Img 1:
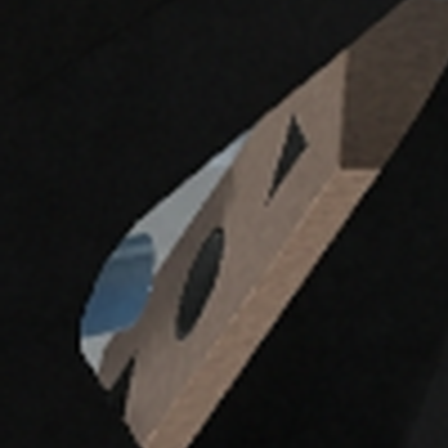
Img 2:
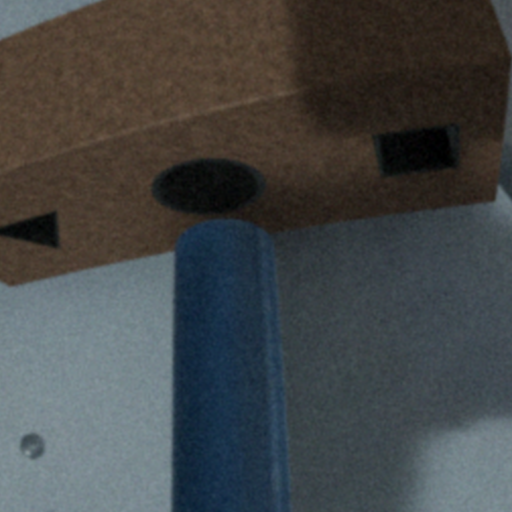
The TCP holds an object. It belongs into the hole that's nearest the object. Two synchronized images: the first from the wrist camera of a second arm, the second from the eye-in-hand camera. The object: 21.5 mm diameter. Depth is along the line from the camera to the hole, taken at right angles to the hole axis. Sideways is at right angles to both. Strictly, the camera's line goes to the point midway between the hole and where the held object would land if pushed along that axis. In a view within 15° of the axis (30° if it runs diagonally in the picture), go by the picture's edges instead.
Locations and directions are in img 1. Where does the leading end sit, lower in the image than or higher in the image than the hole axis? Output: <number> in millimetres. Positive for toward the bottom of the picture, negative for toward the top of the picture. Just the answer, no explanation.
-0.8

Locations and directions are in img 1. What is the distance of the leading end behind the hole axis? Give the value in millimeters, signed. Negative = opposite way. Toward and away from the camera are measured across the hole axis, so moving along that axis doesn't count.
3.2

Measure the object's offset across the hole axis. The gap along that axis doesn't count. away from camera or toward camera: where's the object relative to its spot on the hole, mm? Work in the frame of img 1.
away from camera, 3.2 mm

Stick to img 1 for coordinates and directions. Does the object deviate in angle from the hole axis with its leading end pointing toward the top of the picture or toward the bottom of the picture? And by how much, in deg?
Up, 11°

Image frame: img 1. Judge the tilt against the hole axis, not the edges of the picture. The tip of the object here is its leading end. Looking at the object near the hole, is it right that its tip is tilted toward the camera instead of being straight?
No

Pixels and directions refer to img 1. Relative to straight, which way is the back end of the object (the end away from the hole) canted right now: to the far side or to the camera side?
Camera side
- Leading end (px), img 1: [136, 279]
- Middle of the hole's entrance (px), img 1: [200, 282]
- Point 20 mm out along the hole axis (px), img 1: [113, 283]
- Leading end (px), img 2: [224, 248]
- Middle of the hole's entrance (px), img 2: [208, 188]
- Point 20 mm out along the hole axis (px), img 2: [212, 270]
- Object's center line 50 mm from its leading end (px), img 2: [230, 472]
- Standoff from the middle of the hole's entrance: 14.3 mm
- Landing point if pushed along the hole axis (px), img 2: [221, 191]
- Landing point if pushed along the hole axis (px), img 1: [198, 278]

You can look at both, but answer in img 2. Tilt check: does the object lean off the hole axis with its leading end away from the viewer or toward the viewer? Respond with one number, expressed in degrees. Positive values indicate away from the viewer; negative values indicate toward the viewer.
12
